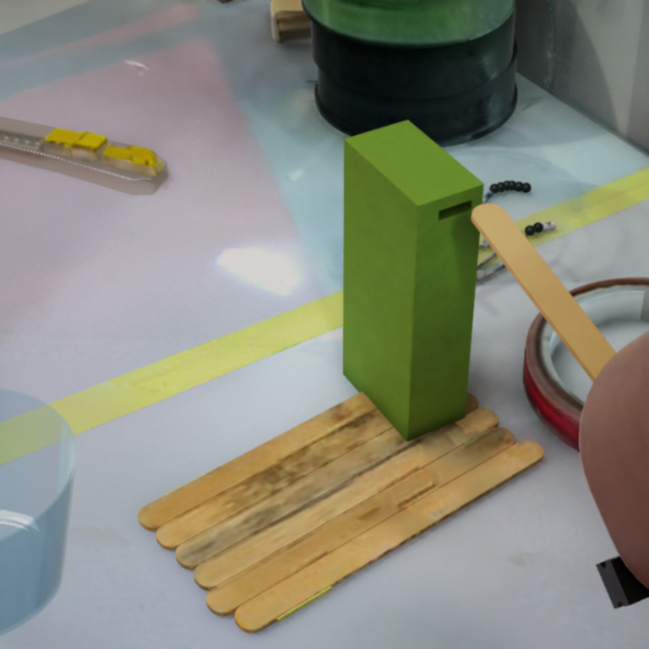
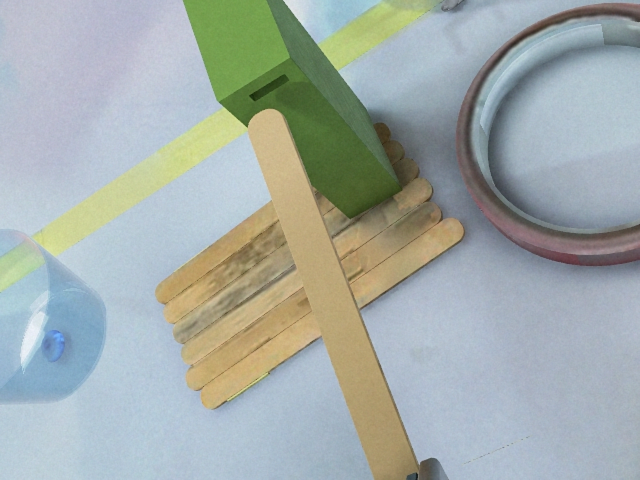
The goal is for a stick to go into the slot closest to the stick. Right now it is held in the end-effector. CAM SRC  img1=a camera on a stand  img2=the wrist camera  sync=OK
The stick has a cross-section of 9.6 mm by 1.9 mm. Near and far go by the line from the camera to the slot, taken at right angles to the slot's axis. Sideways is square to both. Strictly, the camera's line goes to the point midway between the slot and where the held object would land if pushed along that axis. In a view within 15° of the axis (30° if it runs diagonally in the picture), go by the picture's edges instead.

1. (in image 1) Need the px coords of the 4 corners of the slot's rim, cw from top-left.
(438, 210), (471, 199), (471, 209), (438, 220)
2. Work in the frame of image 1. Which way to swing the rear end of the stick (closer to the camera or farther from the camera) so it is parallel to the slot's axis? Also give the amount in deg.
Closer, 6°
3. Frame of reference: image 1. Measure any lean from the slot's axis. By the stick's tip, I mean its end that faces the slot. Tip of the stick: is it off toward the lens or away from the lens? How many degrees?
Toward the lens, 6°
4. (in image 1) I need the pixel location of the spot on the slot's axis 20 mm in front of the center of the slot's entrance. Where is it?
(496, 246)
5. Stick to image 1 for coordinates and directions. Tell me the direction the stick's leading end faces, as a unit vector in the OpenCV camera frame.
[-0.43, -0.70, 0.57]
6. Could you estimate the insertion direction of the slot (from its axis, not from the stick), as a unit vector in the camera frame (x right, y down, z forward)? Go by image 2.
[-0.32, -0.83, 0.46]
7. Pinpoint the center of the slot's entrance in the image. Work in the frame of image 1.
(455, 210)
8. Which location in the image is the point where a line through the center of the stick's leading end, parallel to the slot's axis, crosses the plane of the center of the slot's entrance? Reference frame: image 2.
(246, 71)
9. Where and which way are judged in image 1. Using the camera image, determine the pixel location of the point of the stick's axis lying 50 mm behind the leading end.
(582, 338)
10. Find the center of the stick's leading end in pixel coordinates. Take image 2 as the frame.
(261, 112)
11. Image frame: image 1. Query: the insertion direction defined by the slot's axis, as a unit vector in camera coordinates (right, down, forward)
[-0.49, -0.55, 0.68]
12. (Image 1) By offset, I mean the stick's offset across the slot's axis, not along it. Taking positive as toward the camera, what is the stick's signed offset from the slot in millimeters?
+8.1 mm
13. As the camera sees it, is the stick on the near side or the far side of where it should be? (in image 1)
the near side
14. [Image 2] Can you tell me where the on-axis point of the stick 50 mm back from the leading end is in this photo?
(335, 308)
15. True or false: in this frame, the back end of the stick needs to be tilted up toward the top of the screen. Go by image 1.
True
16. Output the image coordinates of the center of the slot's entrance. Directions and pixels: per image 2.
(269, 87)
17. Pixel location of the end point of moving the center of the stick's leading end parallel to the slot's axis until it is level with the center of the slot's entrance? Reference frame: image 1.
(453, 182)
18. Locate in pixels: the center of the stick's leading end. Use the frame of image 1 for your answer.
(481, 206)
